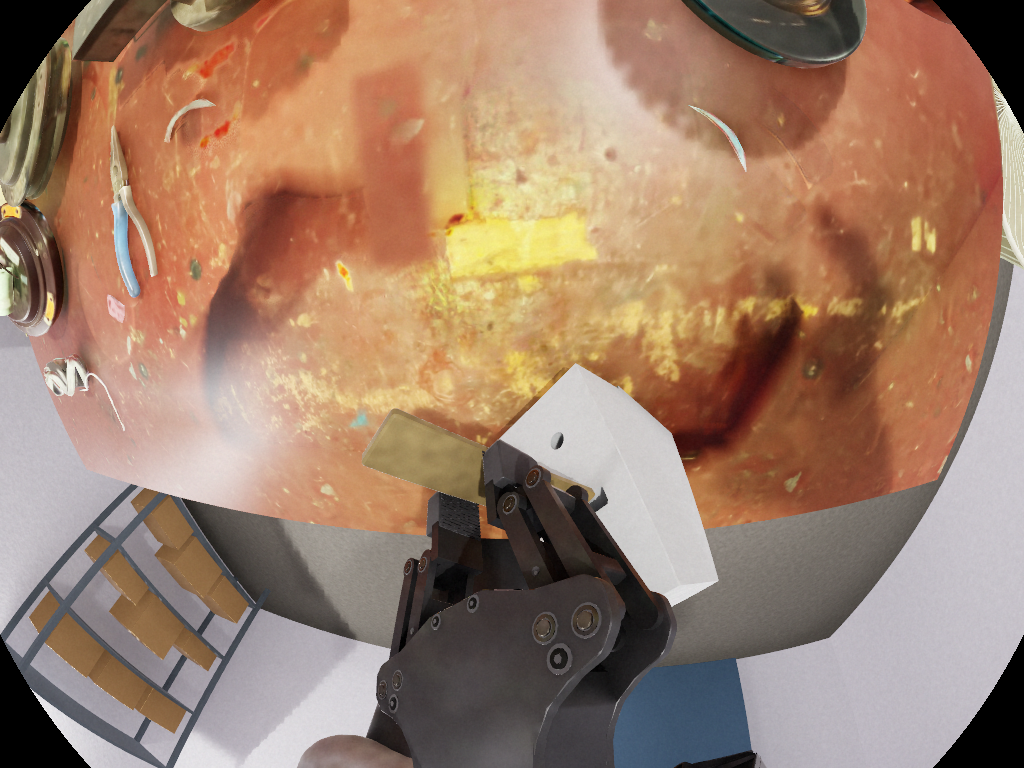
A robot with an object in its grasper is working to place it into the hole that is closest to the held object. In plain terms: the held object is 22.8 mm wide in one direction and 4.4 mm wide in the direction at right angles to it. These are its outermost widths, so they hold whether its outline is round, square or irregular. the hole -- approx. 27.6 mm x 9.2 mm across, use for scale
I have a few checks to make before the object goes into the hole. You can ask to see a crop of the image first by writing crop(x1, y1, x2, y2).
crop(380, 370, 660, 650)
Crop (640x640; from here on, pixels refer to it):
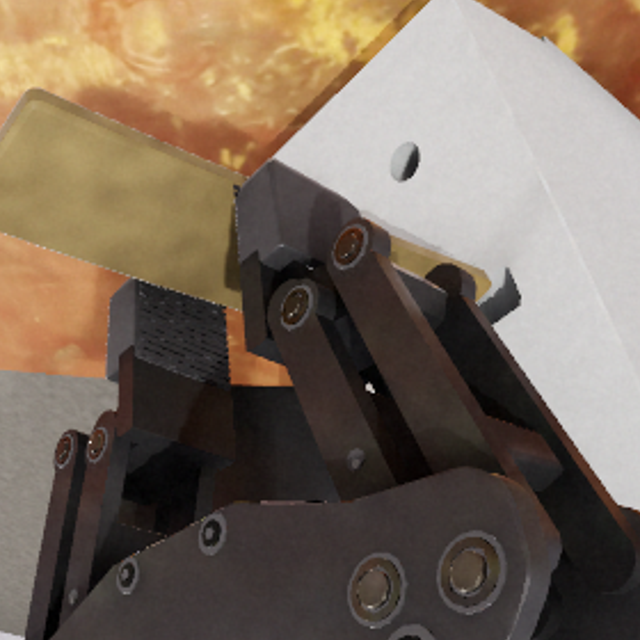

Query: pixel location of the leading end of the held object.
(452, 316)

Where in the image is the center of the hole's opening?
(463, 320)

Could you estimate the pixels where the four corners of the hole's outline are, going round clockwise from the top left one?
(408, 335), (507, 262), (523, 303), (420, 374)

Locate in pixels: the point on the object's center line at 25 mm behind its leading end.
(362, 288)

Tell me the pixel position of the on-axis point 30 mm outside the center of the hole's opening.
(351, 295)

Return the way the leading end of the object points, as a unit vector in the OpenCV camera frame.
[0.74, 0.41, 0.54]

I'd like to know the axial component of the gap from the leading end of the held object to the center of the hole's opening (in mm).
1.4

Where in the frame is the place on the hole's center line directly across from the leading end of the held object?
(458, 319)

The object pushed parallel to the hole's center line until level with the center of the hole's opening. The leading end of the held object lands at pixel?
(457, 317)

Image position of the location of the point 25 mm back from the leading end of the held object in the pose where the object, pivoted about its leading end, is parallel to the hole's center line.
(360, 295)

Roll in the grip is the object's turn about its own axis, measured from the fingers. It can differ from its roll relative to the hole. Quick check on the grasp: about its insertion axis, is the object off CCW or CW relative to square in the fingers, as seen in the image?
CCW

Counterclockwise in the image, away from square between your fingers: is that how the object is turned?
Yes

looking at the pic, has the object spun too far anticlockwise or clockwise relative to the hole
anticlockwise

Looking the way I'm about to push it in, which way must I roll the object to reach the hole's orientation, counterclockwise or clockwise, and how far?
Clockwise, 11°.

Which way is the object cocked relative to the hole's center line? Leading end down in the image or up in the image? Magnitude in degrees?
3° down
